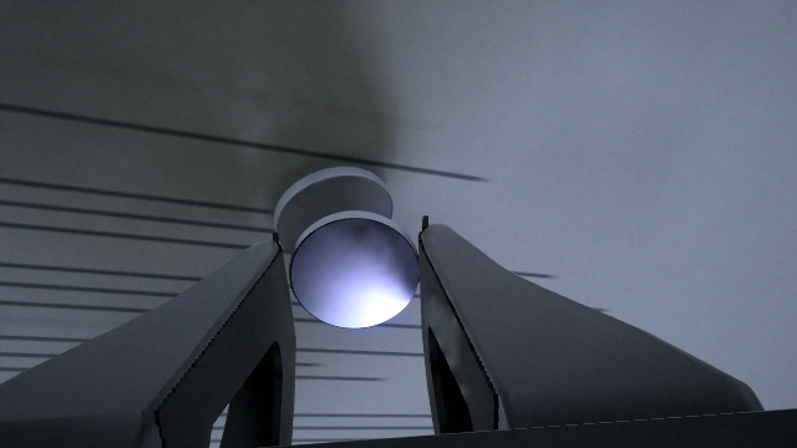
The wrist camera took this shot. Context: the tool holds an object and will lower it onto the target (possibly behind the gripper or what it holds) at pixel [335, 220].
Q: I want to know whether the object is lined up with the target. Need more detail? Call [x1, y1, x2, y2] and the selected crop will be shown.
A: [160, 110, 470, 420]
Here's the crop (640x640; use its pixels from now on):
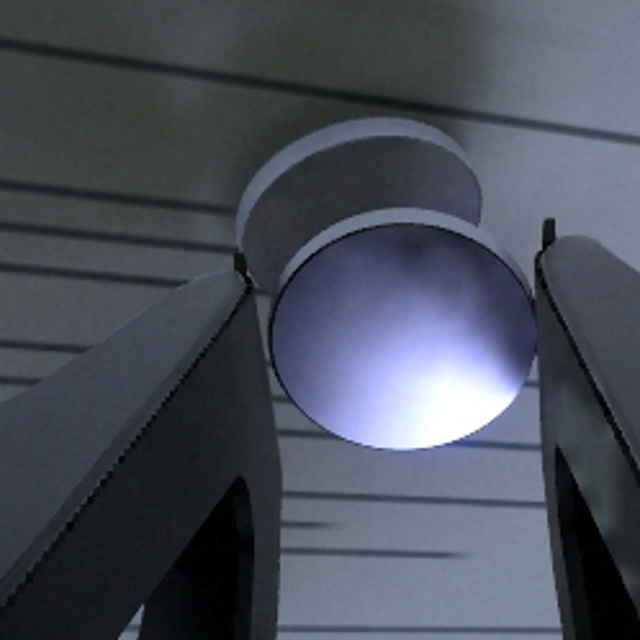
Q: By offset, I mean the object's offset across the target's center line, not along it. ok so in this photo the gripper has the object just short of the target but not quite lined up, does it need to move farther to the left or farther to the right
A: farther to the left
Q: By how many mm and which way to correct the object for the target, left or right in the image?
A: 0.6 mm left
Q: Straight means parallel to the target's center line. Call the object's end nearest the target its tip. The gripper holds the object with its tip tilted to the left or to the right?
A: The tip is tilted to the right.
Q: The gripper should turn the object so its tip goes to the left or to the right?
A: So the tip goes to the left.
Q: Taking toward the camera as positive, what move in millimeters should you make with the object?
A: -2.3 mm
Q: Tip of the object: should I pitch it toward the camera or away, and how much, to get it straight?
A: Toward, 20°
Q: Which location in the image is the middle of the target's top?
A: (363, 228)
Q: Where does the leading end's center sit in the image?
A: (402, 319)
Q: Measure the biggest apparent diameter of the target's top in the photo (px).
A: 247 px
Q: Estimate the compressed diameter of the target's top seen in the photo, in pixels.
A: 169 px
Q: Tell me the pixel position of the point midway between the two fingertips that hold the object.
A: (401, 326)
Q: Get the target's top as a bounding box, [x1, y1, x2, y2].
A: [240, 134, 483, 315]
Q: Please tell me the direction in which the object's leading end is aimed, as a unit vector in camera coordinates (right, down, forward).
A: [-0.06, -0.47, 0.88]
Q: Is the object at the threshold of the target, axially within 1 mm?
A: No
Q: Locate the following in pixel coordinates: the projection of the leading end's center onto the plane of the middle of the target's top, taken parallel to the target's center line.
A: (365, 207)
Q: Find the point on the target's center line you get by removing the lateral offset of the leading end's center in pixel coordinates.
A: (401, 340)
